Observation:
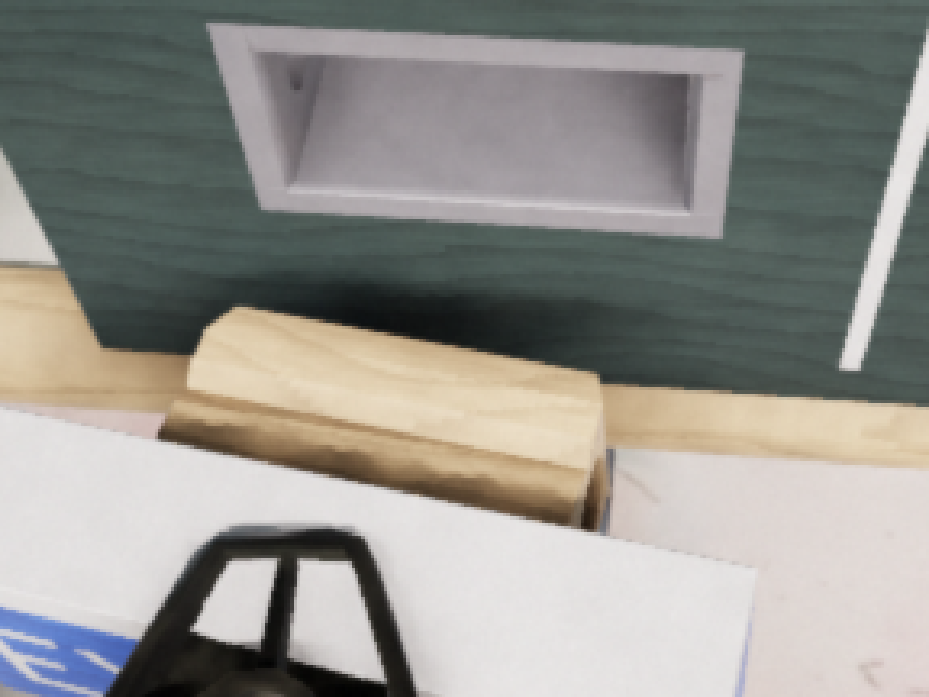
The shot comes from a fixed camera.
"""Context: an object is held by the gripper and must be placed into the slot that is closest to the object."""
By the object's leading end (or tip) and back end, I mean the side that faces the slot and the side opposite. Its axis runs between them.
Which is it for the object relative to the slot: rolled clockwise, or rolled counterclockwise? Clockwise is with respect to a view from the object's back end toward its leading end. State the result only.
counterclockwise
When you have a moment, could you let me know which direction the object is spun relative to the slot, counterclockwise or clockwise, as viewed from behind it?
Counterclockwise
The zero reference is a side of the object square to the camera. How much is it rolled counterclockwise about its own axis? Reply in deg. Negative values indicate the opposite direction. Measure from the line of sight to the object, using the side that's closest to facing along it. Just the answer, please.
+18
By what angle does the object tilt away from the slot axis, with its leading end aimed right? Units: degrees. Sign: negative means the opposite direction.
+9
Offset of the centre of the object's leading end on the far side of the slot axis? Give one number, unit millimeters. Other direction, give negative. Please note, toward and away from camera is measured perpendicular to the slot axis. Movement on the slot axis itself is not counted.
+15.8
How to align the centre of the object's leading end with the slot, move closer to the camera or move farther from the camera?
closer
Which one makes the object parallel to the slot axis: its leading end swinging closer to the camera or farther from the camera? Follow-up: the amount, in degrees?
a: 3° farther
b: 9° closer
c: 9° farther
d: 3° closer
a
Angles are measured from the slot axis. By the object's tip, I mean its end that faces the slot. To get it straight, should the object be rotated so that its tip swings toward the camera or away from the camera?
Away from the camera
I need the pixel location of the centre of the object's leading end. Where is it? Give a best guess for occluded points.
[424, 377]
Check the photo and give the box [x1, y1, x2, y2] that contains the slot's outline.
[255, 53, 698, 212]
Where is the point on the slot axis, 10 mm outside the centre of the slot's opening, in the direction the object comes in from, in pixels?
[468, 215]
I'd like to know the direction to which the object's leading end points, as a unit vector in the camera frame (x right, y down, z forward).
[0.26, -0.82, 0.52]
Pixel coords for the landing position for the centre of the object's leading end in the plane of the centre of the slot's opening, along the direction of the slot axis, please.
[449, 227]
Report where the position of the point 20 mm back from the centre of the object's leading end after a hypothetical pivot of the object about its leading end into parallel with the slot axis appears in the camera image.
[393, 558]
